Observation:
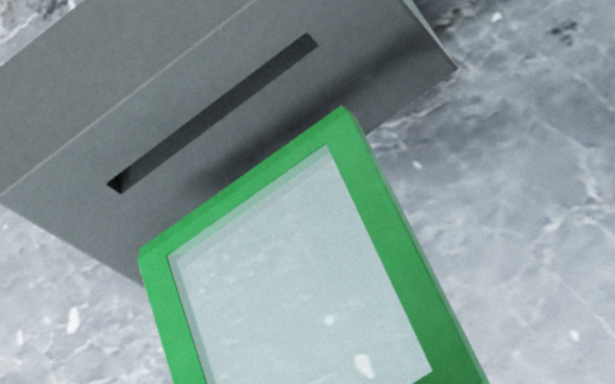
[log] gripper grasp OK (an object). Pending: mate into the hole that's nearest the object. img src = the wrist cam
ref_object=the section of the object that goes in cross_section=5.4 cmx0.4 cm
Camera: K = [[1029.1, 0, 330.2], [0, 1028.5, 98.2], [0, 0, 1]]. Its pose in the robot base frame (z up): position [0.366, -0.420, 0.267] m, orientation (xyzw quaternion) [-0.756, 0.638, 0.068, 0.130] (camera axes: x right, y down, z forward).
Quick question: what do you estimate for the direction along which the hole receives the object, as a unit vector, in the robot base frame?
[0.61, 0.61, -0.51]
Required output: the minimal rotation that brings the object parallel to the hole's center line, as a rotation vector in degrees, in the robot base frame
[-4, 6, 2]
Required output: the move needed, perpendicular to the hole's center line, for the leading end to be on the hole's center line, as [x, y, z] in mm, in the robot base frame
[-0.2, 0.6, 0.6]
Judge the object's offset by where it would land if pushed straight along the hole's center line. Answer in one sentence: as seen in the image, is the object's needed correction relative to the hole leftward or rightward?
Its needed correction is leftward.
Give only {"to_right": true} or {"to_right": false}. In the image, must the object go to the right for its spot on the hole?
{"to_right": false}
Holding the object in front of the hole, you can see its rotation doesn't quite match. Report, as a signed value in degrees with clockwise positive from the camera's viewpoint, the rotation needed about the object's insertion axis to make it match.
+2 degrees
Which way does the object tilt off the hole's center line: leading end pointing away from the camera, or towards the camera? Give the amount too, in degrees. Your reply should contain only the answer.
7° towards
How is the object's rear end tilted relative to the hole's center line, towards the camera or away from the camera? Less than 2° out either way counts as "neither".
Away
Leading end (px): [240, 180]
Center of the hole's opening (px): [211, 115]
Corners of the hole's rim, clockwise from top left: [105, 184], [306, 32], [319, 45], [121, 194]
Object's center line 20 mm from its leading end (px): [271, 261]
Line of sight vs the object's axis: 55°
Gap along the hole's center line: 20.2 mm
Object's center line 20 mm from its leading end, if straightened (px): [269, 253]
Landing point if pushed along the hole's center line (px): [215, 115]
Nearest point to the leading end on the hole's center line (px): [236, 180]
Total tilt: 7°
